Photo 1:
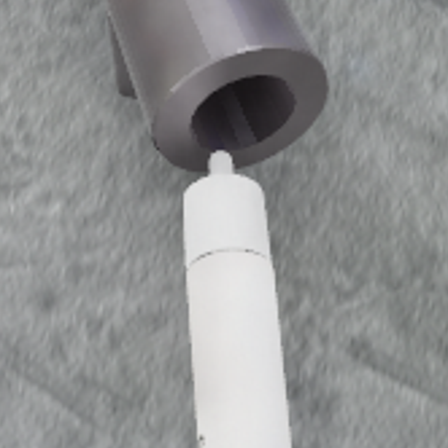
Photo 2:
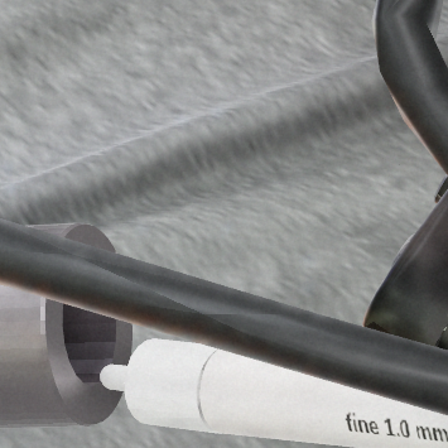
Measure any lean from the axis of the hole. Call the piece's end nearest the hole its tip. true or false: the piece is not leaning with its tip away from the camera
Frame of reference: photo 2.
false
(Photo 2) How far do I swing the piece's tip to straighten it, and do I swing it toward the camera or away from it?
14.0°, toward the camera
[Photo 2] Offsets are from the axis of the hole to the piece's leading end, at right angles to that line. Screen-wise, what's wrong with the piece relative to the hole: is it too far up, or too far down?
It's too far down on the screen.
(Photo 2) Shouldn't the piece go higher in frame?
Yes
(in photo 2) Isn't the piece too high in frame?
No
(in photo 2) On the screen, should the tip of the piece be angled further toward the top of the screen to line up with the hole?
No
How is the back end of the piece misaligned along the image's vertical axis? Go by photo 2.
Tilted down
